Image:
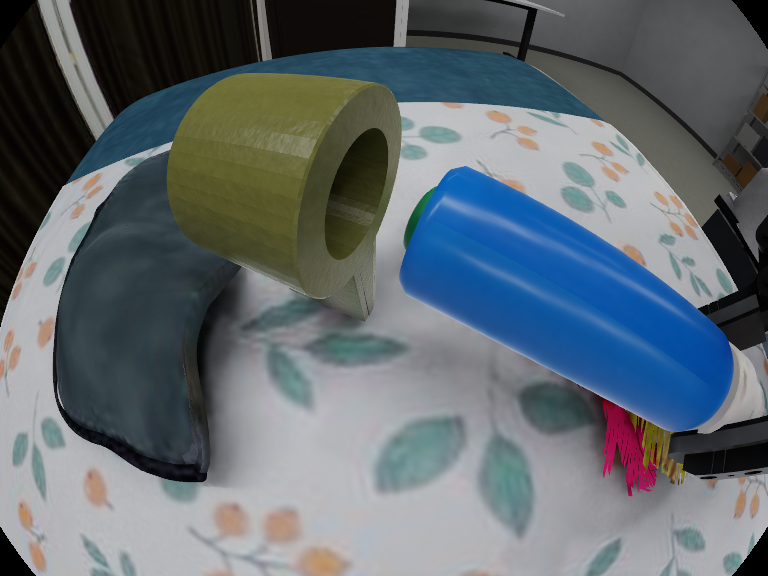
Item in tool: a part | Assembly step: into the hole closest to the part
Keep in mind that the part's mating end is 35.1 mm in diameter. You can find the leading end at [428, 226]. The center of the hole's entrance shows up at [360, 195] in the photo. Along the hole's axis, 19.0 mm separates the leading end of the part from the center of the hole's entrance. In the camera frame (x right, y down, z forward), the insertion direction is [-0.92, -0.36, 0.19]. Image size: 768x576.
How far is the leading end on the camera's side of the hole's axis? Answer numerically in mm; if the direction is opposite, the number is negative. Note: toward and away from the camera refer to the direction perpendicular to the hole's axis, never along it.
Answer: -0.6
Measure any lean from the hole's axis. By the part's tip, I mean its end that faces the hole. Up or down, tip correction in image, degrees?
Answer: Down 6°
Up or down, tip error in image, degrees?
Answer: Up 6°
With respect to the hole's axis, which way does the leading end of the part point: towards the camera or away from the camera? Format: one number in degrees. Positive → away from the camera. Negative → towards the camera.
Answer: 1
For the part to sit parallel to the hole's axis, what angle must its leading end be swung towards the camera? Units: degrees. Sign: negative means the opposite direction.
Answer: 1
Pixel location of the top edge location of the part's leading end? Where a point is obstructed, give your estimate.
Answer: [455, 166]
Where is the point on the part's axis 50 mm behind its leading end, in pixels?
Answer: [598, 317]
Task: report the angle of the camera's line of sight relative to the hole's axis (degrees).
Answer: 69 degrees
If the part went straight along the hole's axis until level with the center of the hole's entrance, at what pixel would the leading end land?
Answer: [359, 203]
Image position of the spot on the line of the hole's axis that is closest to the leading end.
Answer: [430, 217]
